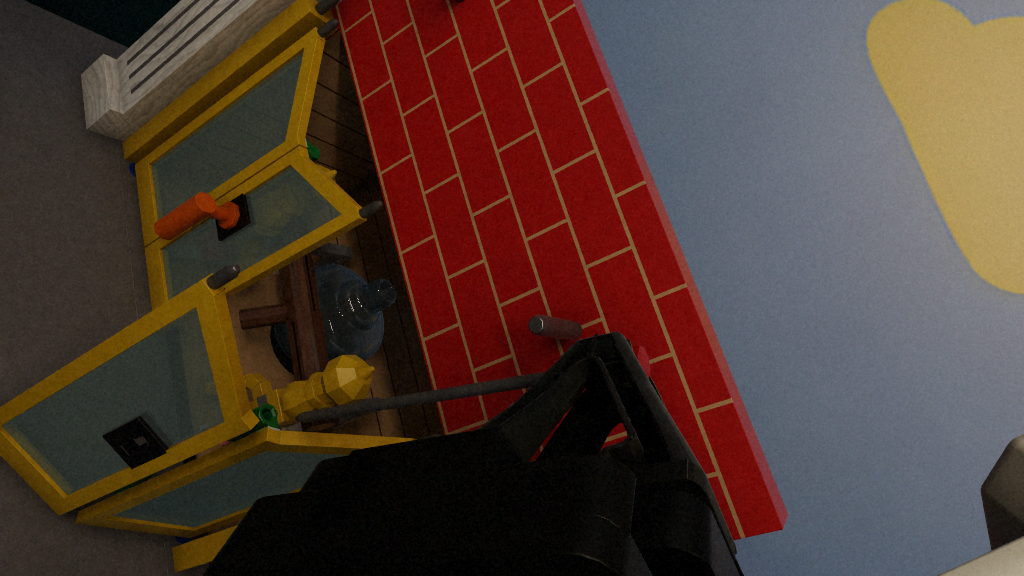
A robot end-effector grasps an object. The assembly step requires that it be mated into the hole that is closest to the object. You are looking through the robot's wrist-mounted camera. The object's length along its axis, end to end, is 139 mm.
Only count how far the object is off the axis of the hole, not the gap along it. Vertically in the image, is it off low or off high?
Low
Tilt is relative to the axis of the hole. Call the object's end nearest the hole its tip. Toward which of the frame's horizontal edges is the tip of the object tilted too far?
Toward the top edge
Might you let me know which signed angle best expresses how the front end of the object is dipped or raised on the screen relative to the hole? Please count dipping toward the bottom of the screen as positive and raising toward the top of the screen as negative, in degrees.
-10°
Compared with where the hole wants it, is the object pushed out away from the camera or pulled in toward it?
Pulled in
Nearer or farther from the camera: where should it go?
farther
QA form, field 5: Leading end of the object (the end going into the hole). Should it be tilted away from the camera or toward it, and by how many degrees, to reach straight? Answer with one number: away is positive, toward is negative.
-5°
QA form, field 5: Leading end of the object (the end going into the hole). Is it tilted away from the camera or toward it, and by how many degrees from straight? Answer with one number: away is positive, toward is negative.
5°
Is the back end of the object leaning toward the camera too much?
Yes
